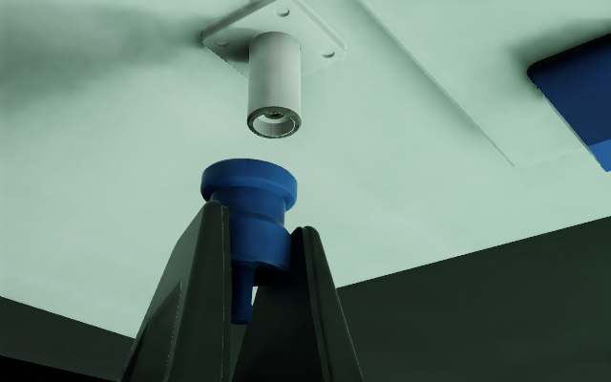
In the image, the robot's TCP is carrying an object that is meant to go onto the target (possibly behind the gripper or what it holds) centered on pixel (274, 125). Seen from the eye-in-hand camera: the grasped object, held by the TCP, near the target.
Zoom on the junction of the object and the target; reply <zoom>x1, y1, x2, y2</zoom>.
<zoom>120, 82, 420, 382</zoom>
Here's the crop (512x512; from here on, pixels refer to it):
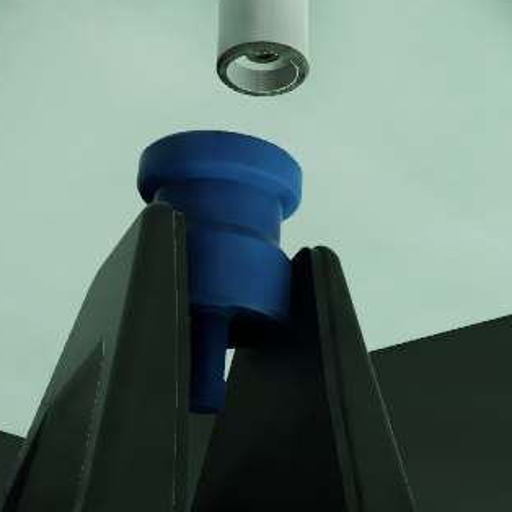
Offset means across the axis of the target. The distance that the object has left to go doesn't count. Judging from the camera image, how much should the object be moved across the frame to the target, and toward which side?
3.5 mm toward the right
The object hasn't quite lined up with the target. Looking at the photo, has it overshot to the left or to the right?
It has overshot to the left.
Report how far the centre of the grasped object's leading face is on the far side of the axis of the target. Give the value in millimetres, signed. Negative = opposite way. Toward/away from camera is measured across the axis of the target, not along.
2.5
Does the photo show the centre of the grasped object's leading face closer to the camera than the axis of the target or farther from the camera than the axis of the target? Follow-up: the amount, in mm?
2.5 mm farther
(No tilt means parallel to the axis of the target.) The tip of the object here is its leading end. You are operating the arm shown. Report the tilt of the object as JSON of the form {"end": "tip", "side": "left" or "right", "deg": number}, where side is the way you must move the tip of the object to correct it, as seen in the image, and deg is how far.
{"end": "tip", "side": "left", "deg": 3}
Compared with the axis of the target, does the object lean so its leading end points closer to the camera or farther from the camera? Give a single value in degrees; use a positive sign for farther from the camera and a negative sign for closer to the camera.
-4
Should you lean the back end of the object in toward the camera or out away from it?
toward
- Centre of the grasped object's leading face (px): (221, 164)
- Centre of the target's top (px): (262, 73)
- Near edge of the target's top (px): (263, 46)
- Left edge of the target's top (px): (215, 72)
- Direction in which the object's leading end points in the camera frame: [0.04, -0.91, 0.42]
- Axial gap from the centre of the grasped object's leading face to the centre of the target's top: 8.1 mm
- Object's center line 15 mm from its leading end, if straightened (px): (217, 321)
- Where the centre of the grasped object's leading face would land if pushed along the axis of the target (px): (223, 87)
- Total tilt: 5°
